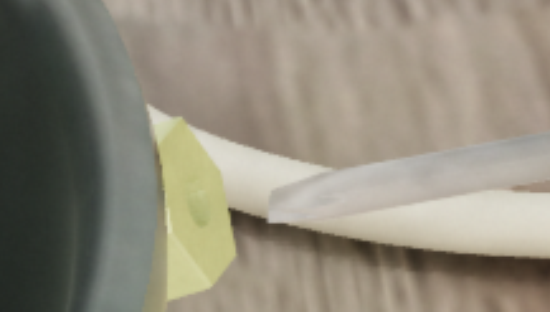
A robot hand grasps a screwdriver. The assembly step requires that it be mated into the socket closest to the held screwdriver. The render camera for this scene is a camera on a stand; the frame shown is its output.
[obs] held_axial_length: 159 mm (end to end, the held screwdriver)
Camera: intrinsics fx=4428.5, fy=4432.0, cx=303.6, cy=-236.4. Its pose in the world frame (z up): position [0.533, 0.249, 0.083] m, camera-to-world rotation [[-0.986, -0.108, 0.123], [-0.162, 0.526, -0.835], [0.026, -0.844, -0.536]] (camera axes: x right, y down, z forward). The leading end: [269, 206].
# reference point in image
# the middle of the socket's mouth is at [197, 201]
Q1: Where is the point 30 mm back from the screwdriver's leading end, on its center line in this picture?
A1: [504, 164]

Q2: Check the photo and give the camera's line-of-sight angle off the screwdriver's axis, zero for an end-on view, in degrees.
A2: 74 degrees

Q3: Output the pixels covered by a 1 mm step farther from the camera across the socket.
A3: 3.0

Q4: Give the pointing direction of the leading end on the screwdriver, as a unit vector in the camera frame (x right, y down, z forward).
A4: [-0.95, 0.20, 0.25]

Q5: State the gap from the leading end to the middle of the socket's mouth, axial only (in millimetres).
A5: 8.3 mm

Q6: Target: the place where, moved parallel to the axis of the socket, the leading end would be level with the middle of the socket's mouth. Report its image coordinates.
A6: [208, 224]

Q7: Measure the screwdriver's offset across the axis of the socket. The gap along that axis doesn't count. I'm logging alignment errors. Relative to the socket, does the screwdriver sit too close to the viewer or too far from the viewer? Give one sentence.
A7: It sits too far from the viewer.

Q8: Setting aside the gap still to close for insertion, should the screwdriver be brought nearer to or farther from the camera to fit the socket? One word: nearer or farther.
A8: nearer

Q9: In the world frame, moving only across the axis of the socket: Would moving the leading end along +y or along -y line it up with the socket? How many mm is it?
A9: -y, 0.4 mm

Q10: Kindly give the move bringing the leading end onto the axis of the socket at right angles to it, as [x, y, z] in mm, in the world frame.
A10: [1.6, -0.4, 3.1]

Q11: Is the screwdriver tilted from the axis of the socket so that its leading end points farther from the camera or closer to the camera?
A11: closer

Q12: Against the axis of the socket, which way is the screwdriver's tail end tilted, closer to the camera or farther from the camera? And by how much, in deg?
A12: farther, 5 degrees

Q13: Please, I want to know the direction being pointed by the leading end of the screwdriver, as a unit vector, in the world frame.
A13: [0.94, 0.05, -0.33]

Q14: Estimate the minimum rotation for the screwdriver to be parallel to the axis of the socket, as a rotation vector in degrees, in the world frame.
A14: [-1, 8, -1]

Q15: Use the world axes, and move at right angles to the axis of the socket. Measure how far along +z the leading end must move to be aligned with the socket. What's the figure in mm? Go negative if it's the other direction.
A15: 3.1

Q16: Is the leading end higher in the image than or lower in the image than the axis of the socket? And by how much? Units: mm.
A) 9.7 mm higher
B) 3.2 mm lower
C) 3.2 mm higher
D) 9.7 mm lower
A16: B

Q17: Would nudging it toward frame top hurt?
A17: No
